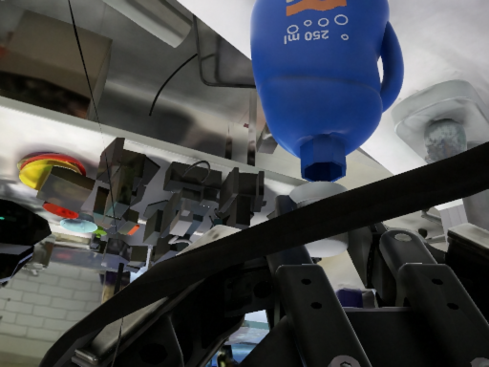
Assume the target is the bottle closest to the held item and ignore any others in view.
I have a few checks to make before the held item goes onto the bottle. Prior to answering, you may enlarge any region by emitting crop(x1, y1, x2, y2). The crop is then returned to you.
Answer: crop(270, 140, 400, 270)
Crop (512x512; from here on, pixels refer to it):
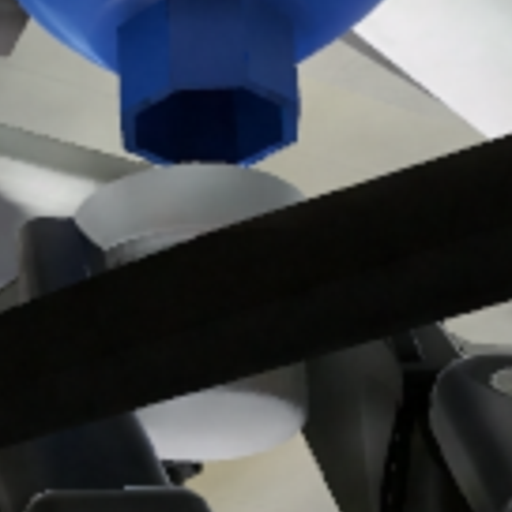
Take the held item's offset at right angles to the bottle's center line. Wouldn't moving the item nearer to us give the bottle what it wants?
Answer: Yes
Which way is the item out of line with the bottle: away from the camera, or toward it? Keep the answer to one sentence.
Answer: It is out of line away from the camera.
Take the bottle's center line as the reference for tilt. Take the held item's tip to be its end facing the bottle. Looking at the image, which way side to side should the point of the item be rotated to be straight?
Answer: Right
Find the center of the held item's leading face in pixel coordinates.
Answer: (190, 220)
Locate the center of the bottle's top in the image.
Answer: (209, 128)
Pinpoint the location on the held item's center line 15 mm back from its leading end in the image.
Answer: (203, 350)
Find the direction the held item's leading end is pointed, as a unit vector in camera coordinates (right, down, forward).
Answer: [0.01, -0.86, 0.51]
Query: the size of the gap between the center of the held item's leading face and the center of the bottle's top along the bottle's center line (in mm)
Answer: 10
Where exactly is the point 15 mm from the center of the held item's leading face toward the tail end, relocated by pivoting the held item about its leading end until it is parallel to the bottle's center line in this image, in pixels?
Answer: (197, 351)
